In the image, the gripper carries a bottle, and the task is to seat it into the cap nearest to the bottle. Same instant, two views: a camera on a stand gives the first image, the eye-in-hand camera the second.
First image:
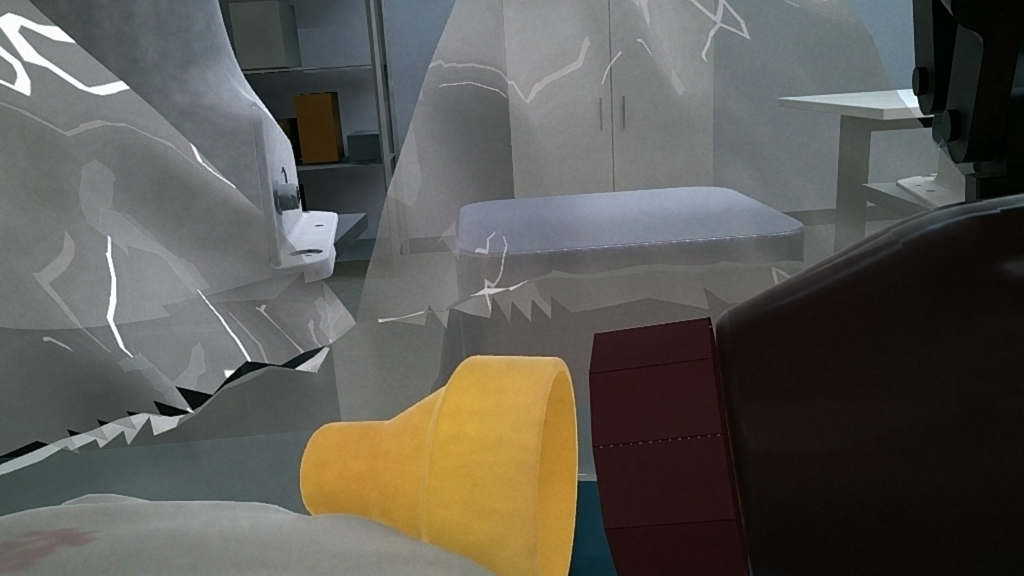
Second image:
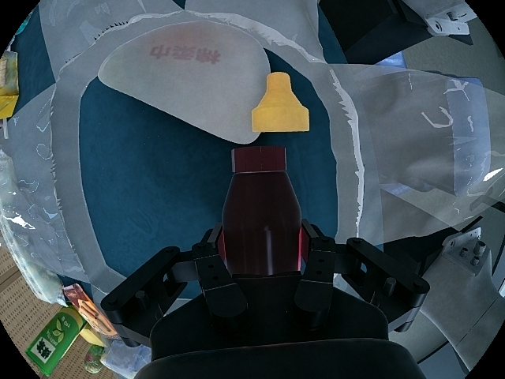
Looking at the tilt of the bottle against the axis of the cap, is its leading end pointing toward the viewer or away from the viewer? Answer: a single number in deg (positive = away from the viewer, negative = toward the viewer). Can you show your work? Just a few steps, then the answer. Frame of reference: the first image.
If it were straight, the bottle would be seen about 85° from end-on
It's seen about 81° from end-on
Its tail end leans 85 - 81 = 4° toward the viewer, so its leading end points away from the viewer
Answer: 4

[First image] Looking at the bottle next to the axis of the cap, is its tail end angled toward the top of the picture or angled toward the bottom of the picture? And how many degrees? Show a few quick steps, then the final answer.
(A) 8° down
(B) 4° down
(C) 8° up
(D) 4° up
Leading end at (618, 459)
30 mm back along its center line: (846, 438)
If it were straight, that would be at (847, 471)
The difference has a component of 32.4 px toward the top of the picture
At about 7.79 px/mm, that's 32.4 / 7.79 = 4.2 mm
Its tail end leans asin(4.2 / 30) = 8° that way, so its leading end points toward the bottom of the picture
Answer: C

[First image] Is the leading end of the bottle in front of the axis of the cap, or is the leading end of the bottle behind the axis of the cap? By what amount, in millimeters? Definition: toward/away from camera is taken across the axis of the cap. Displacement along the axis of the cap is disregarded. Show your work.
The first image: leading end at (618, 459), cap at (559, 484)
The second image: leading end at (258, 148), cap at (280, 131)
Let g be the gap along the axis, d the offset away from the first image's camera, and s the offset downward in the first image
s ≈ -4.1 mm
In the first image it looks 8.2 mm out along the axis: 0.99 g + 0.17 d = 8.2
In the second image it looks -15.5 mm across the axis (right is positive): 0.8 d - 0.61 s = -15.5
Solving: g = 12.1 mm, d = -22.5 mm
Answer: 22.5 mm in front
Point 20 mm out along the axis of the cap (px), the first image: (679, 491)
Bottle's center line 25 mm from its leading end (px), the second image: (260, 185)
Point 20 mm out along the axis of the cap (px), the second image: (281, 157)
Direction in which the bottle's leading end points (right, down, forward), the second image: [-0.05, -0.99, -0.11]
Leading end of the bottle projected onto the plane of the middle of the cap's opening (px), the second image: (257, 131)
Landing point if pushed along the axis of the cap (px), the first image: (534, 455)
